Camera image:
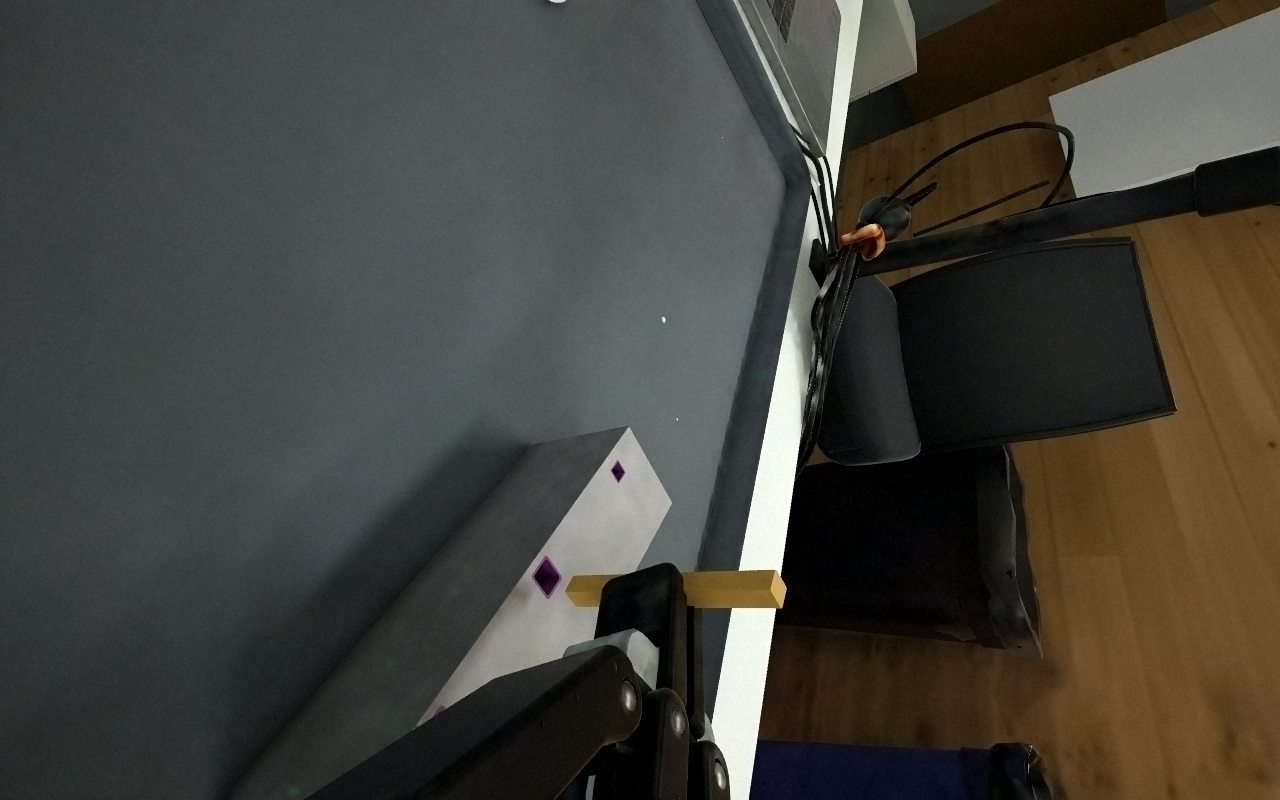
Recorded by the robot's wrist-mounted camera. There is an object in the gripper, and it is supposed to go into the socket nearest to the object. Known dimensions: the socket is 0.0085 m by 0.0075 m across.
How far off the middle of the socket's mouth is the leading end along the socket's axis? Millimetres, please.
13.1 mm
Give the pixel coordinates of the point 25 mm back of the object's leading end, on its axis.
[646, 590]
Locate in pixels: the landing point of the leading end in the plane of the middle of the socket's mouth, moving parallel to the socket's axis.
[543, 591]
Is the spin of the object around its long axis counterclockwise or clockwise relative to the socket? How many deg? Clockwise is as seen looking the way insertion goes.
5° counterclockwise
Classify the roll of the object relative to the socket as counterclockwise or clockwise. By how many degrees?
5° counterclockwise
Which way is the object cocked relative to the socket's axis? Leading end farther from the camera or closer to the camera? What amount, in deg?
0°
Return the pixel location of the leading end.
[575, 591]
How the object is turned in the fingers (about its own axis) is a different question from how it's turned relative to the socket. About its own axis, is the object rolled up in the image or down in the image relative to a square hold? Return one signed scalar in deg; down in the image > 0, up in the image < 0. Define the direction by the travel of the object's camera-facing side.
0
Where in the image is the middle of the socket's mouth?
[547, 577]
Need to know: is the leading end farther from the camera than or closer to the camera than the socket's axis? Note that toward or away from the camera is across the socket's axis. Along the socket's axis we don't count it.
Closer
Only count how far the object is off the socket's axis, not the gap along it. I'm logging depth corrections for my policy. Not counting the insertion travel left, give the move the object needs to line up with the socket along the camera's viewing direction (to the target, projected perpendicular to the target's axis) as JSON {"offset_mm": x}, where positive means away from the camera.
{"offset_mm": 1.6}
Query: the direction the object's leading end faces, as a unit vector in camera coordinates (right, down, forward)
[-0.80, 0.18, 0.57]
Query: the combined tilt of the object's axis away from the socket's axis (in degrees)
1
